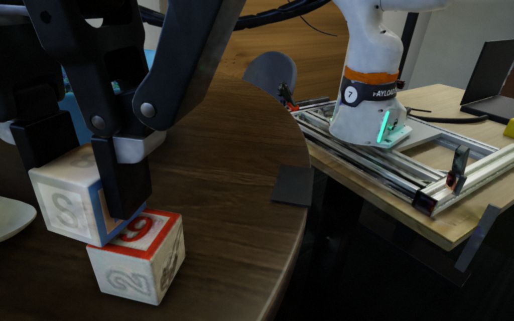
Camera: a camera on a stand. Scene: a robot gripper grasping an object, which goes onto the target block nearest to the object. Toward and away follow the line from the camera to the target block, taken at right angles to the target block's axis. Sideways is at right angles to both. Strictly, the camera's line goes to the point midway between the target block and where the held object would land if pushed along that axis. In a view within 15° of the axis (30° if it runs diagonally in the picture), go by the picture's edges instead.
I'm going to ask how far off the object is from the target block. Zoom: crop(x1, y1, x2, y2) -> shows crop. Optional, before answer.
crop(0, 50, 270, 320)
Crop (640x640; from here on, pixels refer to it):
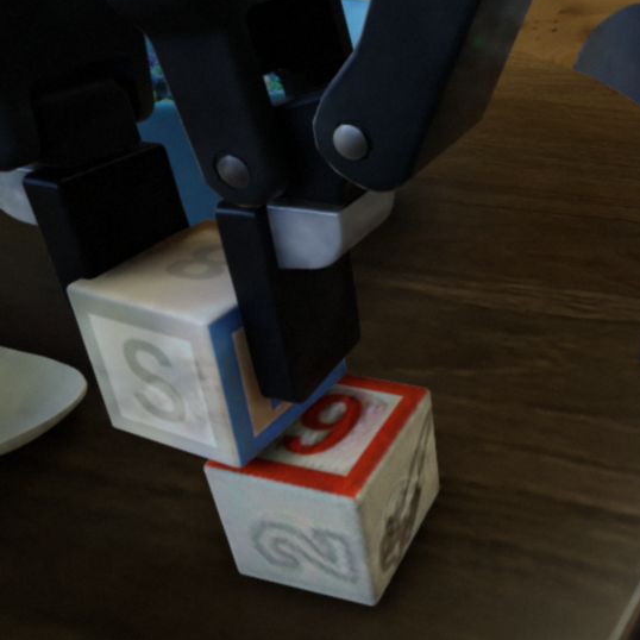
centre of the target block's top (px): [324, 423]
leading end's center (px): [237, 399]
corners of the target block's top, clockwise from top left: [300, 362], [432, 386], [355, 500], [197, 466]
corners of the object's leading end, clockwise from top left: [110, 428], [235, 342], [349, 374], [240, 473]
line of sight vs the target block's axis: 49°
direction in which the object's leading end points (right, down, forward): [-0.06, 0.88, 0.48]
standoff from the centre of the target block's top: 2 mm
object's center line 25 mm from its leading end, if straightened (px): [205, 289]
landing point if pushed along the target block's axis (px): [239, 405]
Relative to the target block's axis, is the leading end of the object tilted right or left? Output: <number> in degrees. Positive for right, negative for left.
-1
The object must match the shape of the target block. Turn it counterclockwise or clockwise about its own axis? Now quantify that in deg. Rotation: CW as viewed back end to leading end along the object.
counterclockwise, 6°
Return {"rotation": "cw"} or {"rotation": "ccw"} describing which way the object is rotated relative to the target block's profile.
{"rotation": "cw"}
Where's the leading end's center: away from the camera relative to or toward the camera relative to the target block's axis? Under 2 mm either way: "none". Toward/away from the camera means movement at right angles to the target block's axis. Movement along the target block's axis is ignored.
away
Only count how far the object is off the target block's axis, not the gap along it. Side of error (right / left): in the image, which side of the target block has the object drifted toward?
Left
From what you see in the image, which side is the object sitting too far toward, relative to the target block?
The left
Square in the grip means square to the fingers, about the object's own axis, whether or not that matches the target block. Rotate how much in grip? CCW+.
+6°
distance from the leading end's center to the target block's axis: 18 mm
